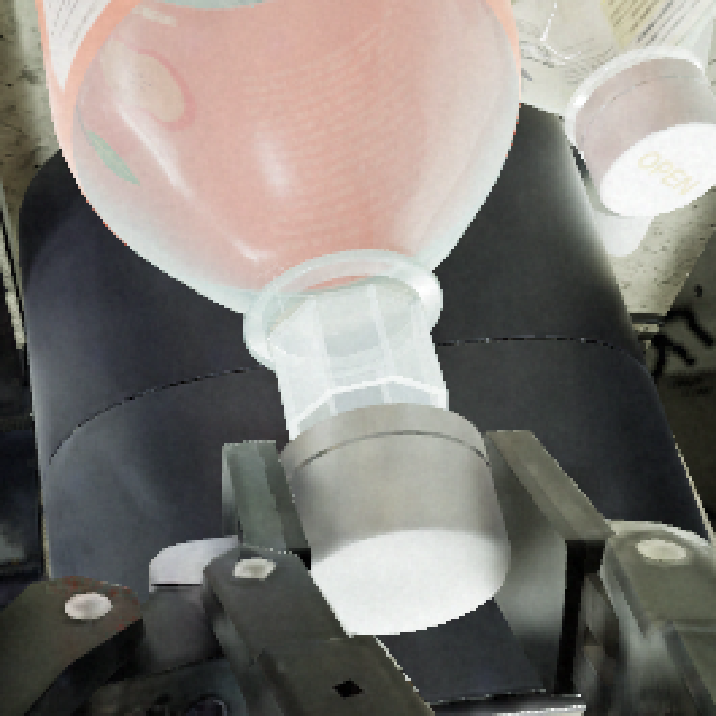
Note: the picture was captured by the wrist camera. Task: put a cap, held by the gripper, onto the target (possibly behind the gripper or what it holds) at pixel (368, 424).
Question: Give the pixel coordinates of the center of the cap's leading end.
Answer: [376, 466]
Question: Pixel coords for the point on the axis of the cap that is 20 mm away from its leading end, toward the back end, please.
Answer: [402, 585]
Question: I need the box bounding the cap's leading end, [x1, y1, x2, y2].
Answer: [271, 400, 482, 524]
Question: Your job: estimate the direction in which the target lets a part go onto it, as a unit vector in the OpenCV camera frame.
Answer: [-0.11, -0.85, 0.52]
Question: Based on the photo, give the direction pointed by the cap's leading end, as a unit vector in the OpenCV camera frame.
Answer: [-0.06, -0.80, 0.60]
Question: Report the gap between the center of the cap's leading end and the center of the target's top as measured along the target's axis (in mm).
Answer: 9.0 mm
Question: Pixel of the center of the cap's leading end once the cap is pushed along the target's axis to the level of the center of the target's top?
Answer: [364, 415]
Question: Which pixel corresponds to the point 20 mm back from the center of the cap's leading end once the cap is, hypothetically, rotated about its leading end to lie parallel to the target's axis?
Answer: [406, 590]
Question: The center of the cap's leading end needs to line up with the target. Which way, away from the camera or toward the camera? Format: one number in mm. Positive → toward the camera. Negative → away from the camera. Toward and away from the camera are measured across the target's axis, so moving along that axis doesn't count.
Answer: -2.9
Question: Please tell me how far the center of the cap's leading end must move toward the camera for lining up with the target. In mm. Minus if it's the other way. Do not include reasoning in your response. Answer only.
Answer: -2.9
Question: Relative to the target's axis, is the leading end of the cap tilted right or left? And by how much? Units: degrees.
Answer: Right, 1 degree
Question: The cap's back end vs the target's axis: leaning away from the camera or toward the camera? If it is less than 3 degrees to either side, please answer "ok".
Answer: Toward
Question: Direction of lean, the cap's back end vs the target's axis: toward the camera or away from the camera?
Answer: Toward
